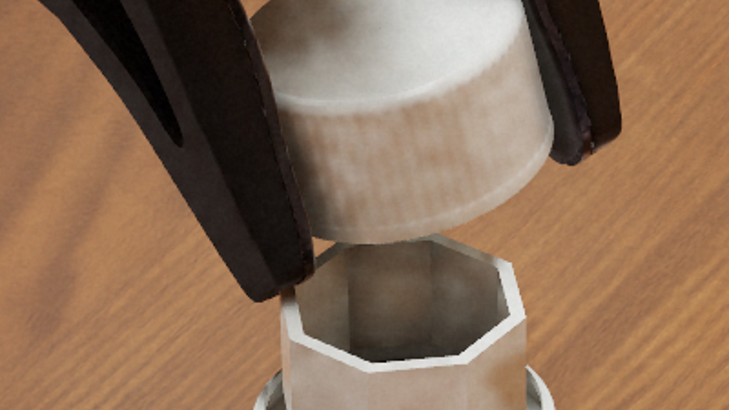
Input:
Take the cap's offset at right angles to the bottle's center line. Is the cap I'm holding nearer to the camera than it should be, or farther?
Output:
It's farther than it should be.
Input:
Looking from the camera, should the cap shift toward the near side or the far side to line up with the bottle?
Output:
Near side
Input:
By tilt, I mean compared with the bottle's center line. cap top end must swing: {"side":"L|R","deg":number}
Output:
{"side":"R","deg":11}
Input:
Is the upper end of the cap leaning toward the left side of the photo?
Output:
Yes
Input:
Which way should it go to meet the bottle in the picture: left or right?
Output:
Left
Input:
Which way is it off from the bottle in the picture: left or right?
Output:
Right
